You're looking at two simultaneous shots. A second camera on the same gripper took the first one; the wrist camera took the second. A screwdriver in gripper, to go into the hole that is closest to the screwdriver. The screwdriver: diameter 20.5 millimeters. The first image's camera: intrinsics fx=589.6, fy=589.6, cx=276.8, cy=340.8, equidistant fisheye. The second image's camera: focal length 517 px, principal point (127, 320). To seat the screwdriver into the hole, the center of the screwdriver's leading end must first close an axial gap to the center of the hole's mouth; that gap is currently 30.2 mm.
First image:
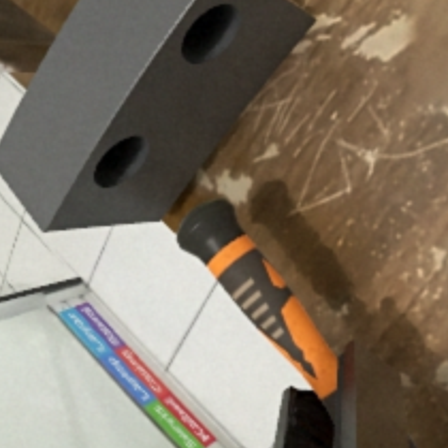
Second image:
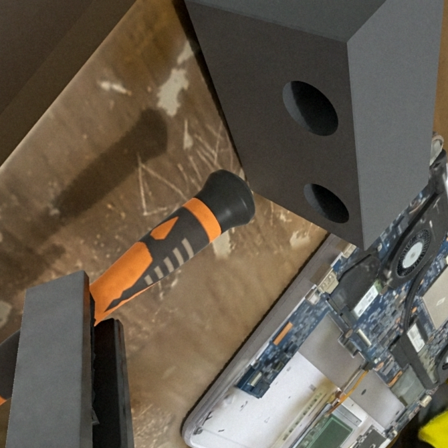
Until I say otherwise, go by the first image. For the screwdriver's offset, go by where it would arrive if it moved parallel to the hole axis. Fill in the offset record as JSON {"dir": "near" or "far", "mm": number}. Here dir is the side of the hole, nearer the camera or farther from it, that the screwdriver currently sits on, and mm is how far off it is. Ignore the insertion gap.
{"dir": "near", "mm": 0.7}
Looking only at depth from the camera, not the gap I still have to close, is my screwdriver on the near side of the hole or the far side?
It's on the near side.
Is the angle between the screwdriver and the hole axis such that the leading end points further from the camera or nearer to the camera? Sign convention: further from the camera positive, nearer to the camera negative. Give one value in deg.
-8
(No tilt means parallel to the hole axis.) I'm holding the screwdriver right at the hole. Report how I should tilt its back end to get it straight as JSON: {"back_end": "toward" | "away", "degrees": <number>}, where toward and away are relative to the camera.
{"back_end": "toward", "degrees": 8}
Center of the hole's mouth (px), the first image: (122, 162)
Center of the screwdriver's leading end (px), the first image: (193, 210)
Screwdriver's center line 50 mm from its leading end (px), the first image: (298, 340)
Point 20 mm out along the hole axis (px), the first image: (158, 202)
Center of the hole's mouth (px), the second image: (309, 109)
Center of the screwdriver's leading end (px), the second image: (244, 186)
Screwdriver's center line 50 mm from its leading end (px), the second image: (125, 279)
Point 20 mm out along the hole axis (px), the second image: (267, 154)
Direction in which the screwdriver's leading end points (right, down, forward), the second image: [0.79, -0.62, 0.06]
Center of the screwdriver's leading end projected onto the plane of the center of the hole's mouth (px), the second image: (306, 121)
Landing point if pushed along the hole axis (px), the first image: (136, 147)
